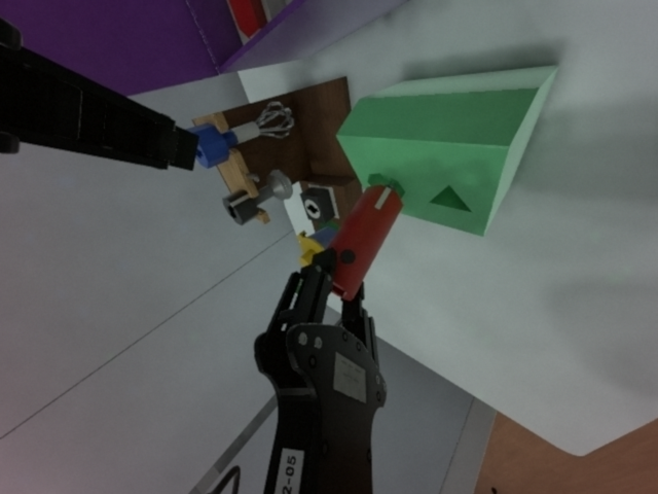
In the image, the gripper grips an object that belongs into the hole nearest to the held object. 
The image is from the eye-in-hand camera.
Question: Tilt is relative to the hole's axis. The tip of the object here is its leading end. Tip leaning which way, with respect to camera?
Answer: Away from the camera.
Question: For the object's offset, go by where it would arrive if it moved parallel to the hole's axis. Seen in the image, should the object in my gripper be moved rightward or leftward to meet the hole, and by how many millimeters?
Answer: Leftward, 4 mm
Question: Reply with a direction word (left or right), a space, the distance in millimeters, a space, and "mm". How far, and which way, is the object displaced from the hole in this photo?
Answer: right 4 mm
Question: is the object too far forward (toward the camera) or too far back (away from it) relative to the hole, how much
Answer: too far forward, 6 mm
